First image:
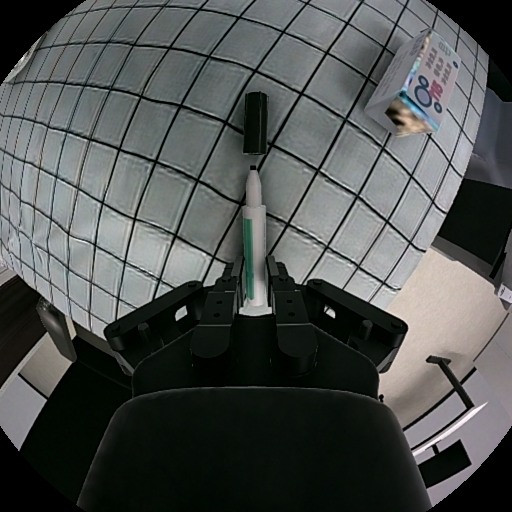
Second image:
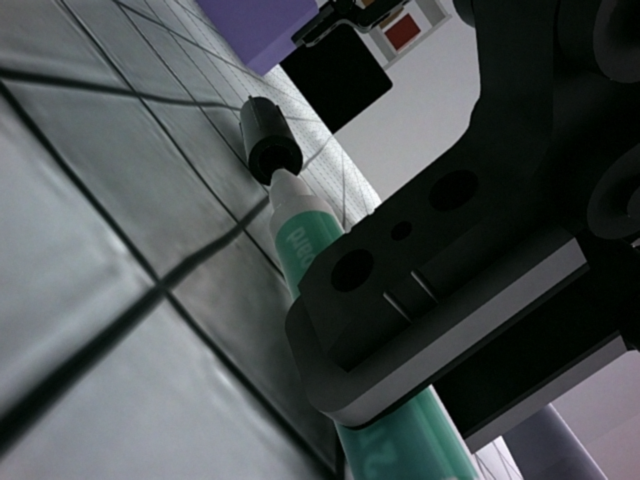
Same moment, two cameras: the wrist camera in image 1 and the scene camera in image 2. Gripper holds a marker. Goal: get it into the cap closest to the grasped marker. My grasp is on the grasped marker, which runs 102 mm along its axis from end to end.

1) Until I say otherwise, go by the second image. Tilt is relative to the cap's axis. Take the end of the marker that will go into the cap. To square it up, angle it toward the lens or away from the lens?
Away from the lens

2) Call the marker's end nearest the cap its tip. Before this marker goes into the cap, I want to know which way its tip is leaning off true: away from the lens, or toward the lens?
Toward the lens

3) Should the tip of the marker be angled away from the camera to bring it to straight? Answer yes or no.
yes

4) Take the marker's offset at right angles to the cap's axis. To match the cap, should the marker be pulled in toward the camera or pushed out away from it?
Pushed out

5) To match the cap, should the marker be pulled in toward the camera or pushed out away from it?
Pushed out

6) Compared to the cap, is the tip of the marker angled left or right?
Left.

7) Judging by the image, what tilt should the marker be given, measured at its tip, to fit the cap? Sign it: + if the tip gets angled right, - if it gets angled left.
2.1°

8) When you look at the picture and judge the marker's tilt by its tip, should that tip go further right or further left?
The tip should go further right.
